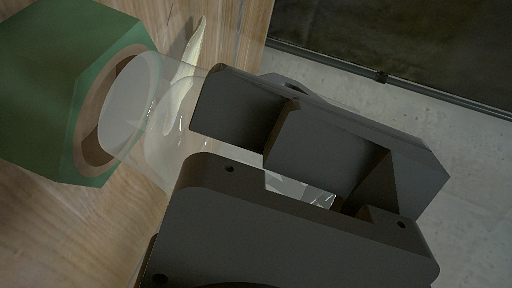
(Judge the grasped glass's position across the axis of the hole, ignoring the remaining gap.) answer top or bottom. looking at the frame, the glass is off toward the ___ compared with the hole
top
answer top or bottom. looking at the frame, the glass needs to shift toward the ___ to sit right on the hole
bottom
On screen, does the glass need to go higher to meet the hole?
No
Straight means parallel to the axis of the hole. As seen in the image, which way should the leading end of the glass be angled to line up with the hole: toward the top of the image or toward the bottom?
bottom
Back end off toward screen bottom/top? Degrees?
Toward screen bottom, 3°
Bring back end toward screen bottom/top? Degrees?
Toward screen top, 3°
